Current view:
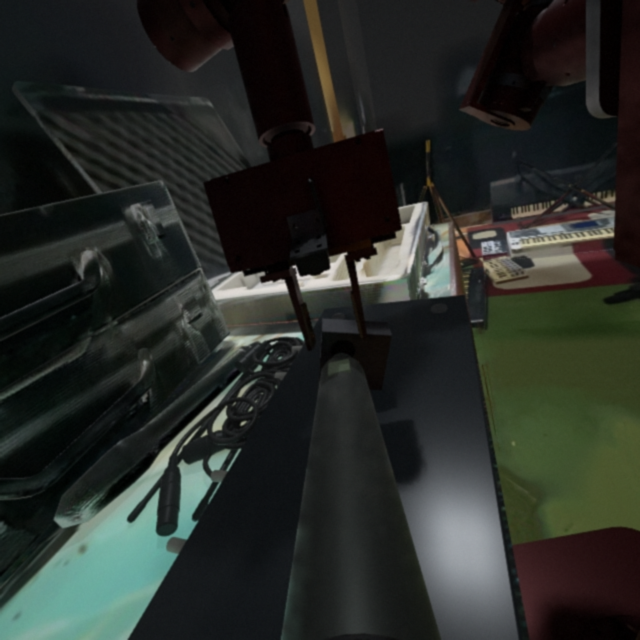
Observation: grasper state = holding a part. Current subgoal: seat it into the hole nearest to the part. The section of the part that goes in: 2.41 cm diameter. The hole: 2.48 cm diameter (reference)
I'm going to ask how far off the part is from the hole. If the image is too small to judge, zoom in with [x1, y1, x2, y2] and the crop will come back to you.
[280, 320, 420, 460]
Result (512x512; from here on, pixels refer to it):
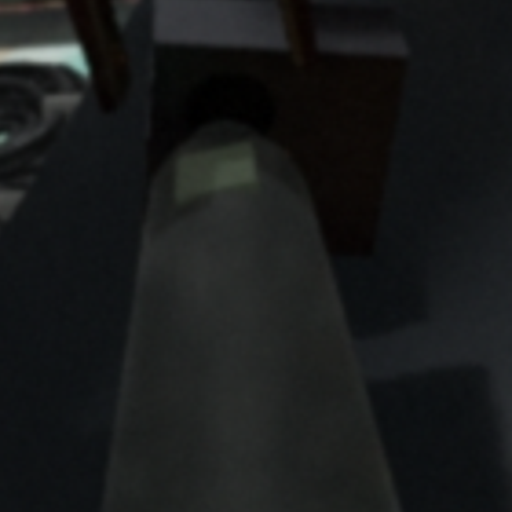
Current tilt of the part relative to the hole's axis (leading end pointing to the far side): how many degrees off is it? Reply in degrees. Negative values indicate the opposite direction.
16
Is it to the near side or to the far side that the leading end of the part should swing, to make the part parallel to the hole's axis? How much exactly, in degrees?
16 degrees to the near side
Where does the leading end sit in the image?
(225, 162)
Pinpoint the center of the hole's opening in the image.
(229, 113)
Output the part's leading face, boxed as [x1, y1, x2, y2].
[182, 120, 269, 203]
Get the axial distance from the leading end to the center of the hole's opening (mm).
19.0
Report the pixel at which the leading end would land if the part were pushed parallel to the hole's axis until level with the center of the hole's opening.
(222, 121)
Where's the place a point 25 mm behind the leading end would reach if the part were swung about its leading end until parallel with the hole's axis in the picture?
(230, 223)
